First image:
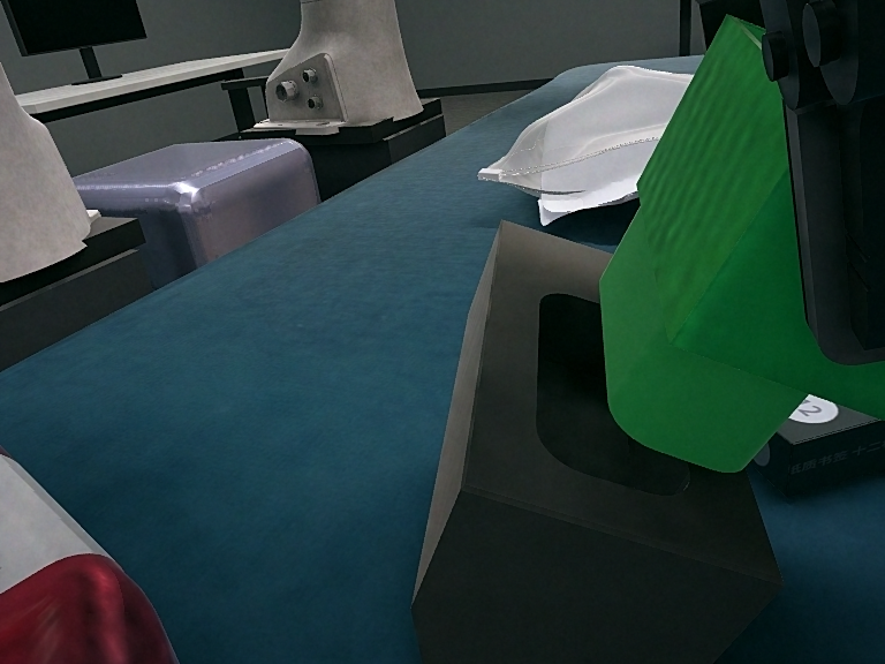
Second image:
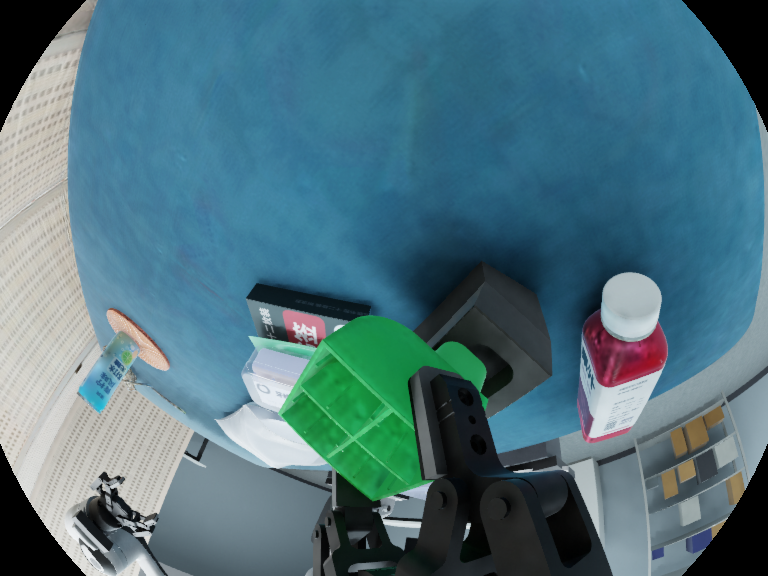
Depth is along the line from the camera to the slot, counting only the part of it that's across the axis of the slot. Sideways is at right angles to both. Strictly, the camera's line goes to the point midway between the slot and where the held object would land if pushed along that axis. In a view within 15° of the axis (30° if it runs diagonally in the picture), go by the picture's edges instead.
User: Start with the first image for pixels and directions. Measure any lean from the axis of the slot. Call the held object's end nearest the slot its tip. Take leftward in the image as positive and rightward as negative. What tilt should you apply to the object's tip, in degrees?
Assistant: -3.4°
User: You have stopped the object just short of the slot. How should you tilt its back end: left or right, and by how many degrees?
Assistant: Left, 3.4°
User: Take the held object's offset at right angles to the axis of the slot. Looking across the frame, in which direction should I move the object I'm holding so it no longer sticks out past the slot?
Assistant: To the left.
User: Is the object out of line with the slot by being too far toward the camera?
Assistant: No
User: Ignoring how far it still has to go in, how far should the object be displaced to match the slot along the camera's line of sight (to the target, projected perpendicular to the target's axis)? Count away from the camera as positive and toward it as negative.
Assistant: -10 mm
